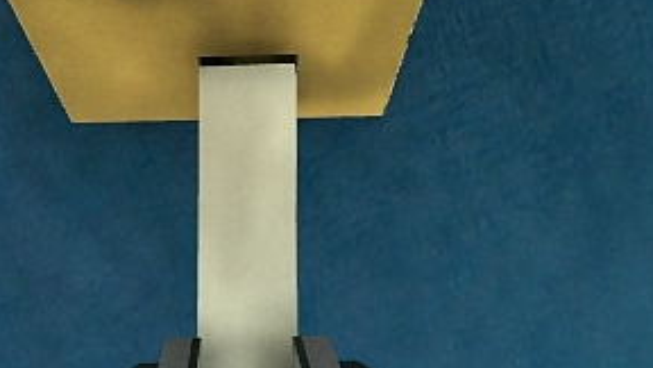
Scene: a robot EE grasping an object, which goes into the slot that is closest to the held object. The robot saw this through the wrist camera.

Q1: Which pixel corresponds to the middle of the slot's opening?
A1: [248, 66]
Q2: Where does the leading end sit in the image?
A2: [248, 70]
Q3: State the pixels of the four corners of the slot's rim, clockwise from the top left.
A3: [197, 56], [299, 54], [296, 76], [200, 79]
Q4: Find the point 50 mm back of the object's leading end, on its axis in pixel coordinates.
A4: [248, 322]
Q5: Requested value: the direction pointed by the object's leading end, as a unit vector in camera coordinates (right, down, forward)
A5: [0.00, -1.00, 0.08]
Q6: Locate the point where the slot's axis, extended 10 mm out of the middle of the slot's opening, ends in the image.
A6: [248, 111]
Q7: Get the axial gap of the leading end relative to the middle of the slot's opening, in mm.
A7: 3 mm
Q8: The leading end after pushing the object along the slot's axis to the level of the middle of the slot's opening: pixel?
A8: [248, 57]
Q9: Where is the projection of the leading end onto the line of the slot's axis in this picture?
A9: [248, 80]
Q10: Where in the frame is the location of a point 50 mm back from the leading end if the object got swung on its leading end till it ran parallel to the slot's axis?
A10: [251, 318]
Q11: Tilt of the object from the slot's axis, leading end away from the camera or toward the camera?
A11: toward
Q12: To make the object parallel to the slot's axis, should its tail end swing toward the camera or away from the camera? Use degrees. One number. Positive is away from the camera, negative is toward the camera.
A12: -11
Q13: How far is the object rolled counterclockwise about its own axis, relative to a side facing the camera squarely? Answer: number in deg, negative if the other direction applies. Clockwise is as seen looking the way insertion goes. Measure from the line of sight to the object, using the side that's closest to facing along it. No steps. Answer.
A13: 5
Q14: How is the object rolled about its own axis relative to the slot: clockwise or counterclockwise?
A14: counterclockwise
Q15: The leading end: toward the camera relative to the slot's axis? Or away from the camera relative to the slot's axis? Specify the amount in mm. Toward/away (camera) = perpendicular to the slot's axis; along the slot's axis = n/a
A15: toward, 4 mm
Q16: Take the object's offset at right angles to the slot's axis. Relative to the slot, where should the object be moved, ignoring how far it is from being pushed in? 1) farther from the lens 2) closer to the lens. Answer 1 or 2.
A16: 1
